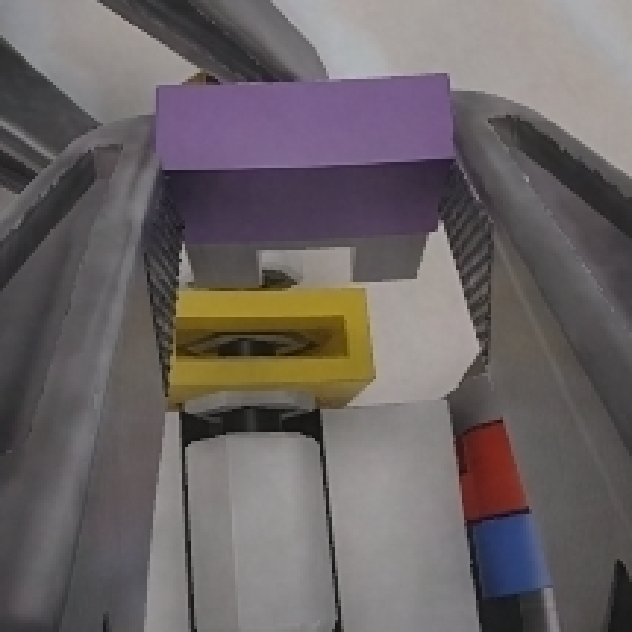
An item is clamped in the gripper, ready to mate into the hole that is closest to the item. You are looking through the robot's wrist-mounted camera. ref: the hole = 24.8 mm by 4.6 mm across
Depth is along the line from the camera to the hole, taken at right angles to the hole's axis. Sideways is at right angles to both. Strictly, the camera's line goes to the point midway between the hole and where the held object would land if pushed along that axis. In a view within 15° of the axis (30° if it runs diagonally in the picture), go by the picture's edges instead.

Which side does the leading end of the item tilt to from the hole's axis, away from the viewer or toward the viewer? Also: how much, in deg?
6.7 degrees away
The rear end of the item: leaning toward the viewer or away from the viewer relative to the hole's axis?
Toward
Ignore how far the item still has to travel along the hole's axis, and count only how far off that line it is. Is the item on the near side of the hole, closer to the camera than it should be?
Yes
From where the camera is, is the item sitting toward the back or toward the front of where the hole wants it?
front
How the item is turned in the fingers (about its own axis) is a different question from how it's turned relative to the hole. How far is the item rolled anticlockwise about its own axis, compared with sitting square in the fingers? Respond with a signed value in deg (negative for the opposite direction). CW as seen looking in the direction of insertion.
-1.6
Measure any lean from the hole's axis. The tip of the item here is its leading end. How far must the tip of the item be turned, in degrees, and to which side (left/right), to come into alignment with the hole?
9.2 degrees, left
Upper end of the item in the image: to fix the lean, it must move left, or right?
right
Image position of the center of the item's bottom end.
(306, 278)
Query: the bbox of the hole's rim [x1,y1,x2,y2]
[174, 316, 349, 359]
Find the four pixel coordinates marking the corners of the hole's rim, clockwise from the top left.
(174, 318), (345, 316), (349, 355), (176, 359)
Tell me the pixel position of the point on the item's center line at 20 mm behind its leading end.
(305, 219)
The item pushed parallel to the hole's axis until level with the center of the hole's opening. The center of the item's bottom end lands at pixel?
(253, 358)
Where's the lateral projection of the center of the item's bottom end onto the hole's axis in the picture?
(316, 253)
